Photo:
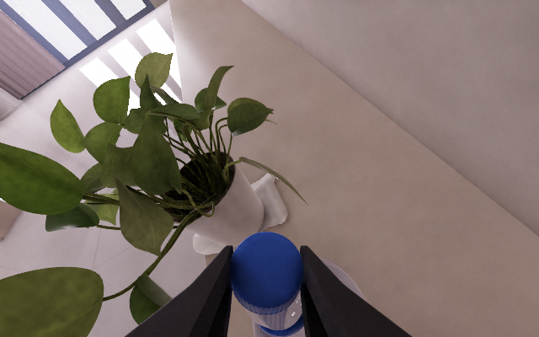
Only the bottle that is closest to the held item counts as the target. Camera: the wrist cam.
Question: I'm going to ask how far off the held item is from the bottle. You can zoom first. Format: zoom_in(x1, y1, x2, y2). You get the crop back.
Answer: zoom_in(190, 187, 340, 337)
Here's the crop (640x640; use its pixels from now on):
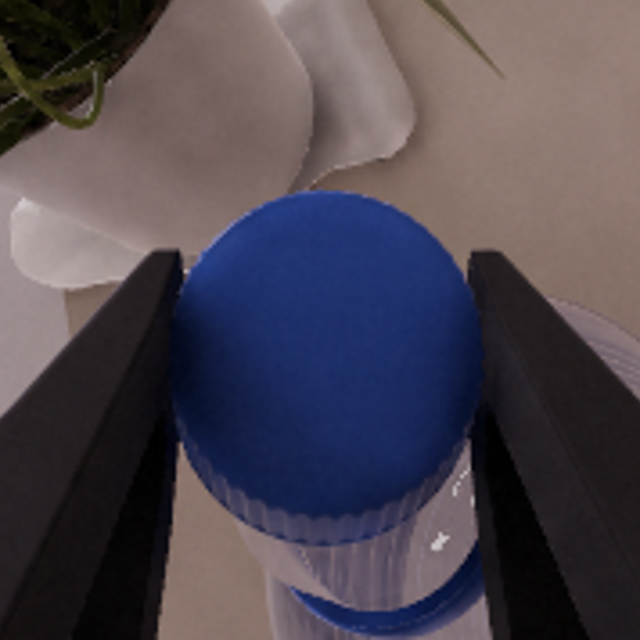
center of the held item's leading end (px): x=323, y=375
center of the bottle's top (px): x=337, y=448
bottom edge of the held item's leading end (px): x=322, y=547
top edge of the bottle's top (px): x=337, y=321
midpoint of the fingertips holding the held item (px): x=325, y=297
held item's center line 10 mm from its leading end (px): x=326, y=345
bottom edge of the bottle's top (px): x=337, y=596
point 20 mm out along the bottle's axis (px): x=245, y=394
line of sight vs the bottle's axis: 27.7°
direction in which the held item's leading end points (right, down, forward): [-0.03, 0.60, 0.80]
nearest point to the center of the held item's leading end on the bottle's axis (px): x=301, y=427
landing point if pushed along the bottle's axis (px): x=358, y=399
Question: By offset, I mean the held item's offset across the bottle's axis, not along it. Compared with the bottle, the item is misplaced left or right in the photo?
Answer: Right
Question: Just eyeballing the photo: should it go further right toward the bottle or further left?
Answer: It should go further left.
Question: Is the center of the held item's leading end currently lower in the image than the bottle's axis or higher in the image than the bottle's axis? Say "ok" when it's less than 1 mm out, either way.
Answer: higher
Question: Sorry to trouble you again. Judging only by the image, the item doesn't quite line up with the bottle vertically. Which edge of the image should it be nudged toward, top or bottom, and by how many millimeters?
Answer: Bottom, 4.5 mm
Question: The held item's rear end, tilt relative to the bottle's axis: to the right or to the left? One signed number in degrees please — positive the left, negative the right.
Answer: -26.0
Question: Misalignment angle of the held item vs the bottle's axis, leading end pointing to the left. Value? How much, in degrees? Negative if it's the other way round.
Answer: +26.0
